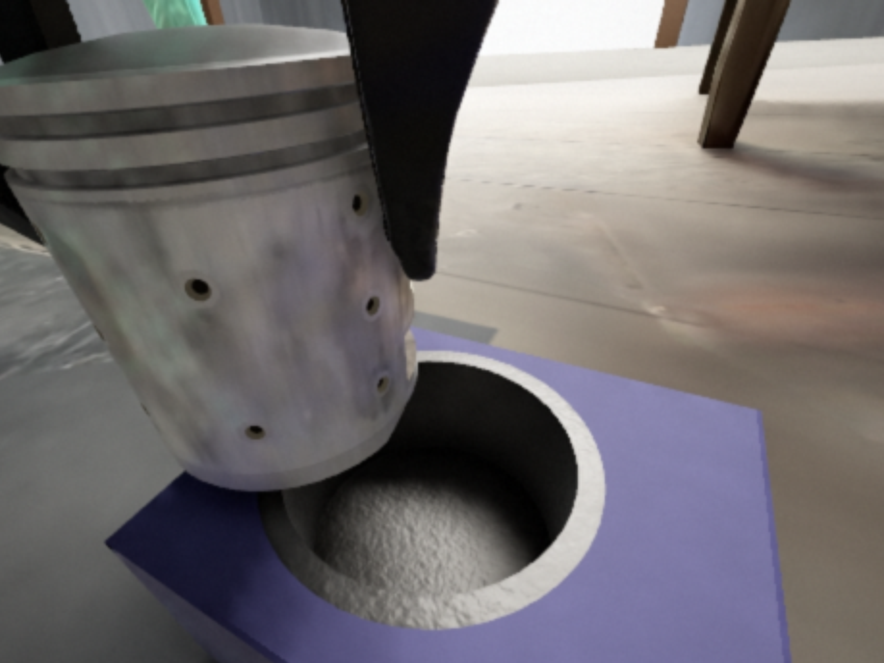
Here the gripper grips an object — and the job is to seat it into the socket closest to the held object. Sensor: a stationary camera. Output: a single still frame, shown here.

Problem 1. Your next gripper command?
Move the object 23.8 mm to the right and 21.9 mm toward the viewer. Then slide it straight in.
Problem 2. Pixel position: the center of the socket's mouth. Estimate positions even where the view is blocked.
(426, 448)
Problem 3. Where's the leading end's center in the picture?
(295, 387)
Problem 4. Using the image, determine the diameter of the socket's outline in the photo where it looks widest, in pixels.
297 px
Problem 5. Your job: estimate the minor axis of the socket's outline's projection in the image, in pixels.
234 px
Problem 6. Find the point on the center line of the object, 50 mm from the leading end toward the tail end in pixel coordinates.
(221, 130)
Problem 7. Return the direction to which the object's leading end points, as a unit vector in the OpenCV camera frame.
[0.06, 0.79, 0.62]
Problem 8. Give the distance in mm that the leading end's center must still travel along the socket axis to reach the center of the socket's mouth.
2.9 mm
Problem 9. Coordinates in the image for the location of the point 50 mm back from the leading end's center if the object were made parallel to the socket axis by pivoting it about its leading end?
(221, 130)
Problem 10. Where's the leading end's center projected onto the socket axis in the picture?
(425, 437)
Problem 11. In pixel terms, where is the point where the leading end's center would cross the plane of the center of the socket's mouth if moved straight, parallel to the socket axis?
(298, 397)
